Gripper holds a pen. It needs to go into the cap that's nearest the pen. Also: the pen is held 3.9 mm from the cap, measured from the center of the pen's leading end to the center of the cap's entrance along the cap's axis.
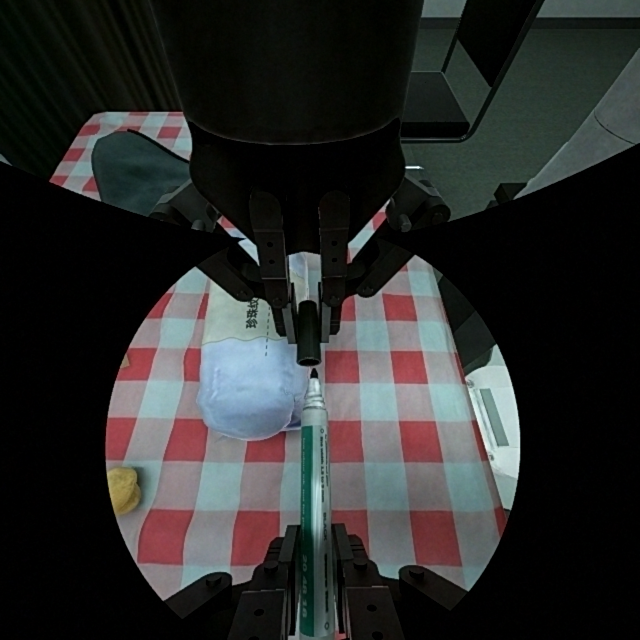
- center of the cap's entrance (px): (309, 362)
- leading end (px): (314, 368)
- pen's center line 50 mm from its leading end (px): (315, 455)
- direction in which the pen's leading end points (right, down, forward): [-0.02, -0.88, 0.48]
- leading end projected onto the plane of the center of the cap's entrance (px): (313, 362)
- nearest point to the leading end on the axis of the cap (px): (309, 368)
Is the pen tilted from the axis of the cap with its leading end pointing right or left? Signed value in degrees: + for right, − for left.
1.2
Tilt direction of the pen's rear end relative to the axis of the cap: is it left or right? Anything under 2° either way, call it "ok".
ok
